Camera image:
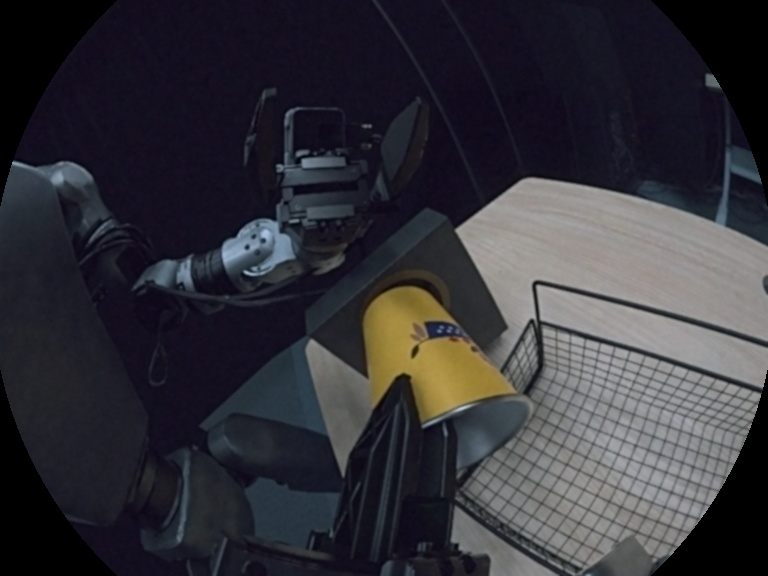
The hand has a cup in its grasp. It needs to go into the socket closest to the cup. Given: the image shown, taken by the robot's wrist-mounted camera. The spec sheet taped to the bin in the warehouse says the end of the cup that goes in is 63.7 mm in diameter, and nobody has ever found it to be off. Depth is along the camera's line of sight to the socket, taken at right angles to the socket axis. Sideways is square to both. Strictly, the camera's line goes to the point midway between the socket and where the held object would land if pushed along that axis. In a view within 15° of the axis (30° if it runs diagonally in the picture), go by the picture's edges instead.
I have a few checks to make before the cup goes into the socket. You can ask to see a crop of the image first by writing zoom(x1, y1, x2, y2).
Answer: zoom(250, 250, 510, 510)
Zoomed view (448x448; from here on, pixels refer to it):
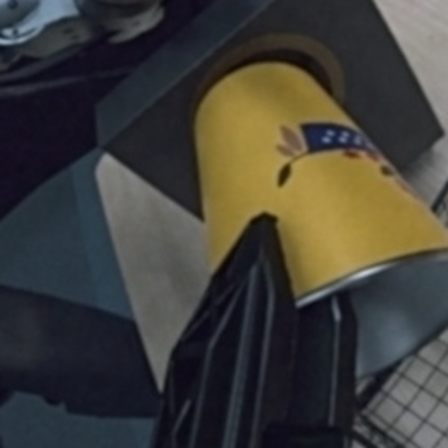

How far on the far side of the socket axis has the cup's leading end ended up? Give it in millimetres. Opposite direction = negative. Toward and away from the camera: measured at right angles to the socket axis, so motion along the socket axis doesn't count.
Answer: -6.5

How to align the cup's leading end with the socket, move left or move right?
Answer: right

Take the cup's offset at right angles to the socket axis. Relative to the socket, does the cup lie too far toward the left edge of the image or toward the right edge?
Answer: It lies too far toward the left edge.

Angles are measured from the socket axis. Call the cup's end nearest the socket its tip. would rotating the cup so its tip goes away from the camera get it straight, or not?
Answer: yes

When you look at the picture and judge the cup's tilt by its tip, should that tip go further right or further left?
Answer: The tip should go further left.

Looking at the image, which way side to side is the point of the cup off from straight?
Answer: Right

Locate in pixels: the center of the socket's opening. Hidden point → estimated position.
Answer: x=271, y=110

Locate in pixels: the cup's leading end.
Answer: x=259, y=117

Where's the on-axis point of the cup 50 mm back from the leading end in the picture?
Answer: x=295, y=197

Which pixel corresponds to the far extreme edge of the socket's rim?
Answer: x=297, y=151

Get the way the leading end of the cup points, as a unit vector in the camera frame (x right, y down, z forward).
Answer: [-0.22, -0.51, 0.83]

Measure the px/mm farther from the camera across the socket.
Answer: 1.7

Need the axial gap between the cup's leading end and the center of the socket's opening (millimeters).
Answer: 7.5 mm

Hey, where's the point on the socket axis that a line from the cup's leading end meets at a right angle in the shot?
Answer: x=276, y=119

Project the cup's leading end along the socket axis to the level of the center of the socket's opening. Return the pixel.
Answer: x=254, y=108
